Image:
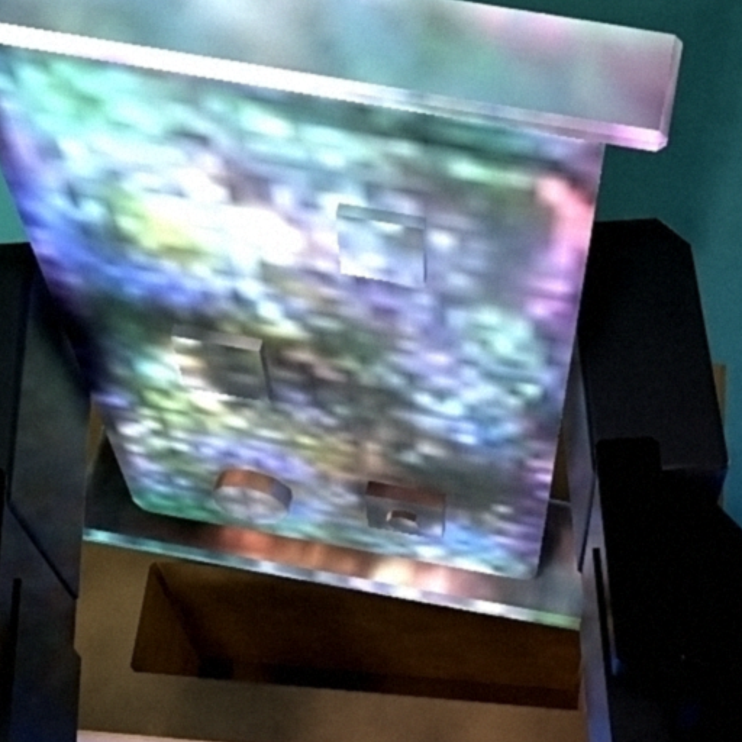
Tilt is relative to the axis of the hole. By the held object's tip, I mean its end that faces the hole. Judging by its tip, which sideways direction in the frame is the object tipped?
Left
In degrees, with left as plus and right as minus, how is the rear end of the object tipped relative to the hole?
-2°
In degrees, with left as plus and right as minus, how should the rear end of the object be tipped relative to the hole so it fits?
+2°
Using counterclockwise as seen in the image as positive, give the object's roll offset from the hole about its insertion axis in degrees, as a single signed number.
-5
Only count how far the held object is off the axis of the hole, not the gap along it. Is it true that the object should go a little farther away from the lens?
No
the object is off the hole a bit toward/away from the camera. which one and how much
away, 1.6 mm
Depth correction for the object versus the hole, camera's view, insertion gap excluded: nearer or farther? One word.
nearer
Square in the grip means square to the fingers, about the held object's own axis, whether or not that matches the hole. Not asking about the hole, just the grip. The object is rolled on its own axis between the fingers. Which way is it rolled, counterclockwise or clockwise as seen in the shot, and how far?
Clockwise, 14°
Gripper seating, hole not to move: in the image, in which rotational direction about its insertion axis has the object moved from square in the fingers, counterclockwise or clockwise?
Clockwise
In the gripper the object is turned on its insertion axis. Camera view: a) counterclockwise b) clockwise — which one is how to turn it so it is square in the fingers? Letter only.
a
